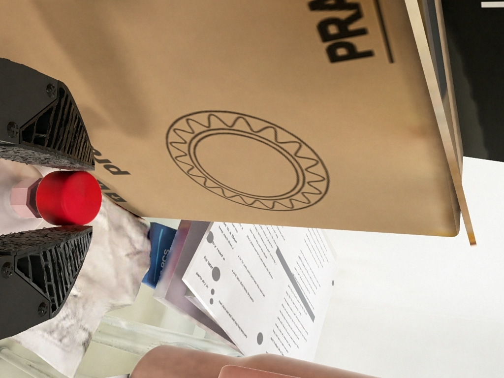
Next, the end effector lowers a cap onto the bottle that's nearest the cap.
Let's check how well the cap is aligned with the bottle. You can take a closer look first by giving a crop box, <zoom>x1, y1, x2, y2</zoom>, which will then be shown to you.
<zoom>10, 140, 110, 240</zoom>
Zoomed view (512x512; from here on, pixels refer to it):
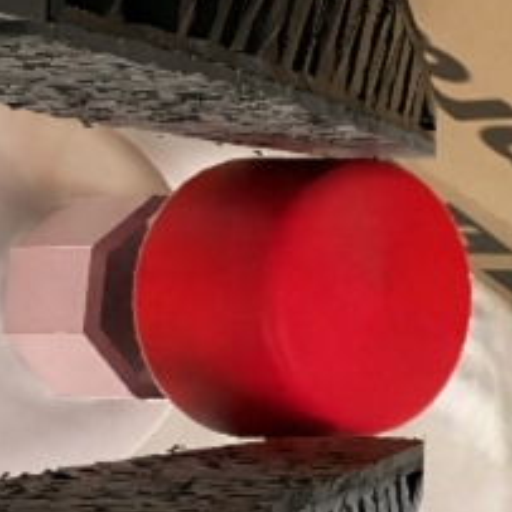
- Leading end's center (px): [241, 297]
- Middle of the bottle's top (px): [185, 297]
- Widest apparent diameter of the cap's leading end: 279 px
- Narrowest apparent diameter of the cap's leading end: 222 px
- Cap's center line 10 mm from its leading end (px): [331, 297]
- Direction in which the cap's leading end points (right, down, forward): [-0.93, 0.01, 0.37]
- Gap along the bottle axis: 7.3 mm
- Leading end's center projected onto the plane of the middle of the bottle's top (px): [188, 297]
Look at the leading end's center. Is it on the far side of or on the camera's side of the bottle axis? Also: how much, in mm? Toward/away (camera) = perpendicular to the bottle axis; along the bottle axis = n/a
0.3 mm to the far side
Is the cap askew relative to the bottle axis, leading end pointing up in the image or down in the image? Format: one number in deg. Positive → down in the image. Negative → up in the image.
1
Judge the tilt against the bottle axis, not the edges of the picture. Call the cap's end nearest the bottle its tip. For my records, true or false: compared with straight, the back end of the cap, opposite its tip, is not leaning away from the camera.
False
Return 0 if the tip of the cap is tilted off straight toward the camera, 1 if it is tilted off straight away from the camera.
0
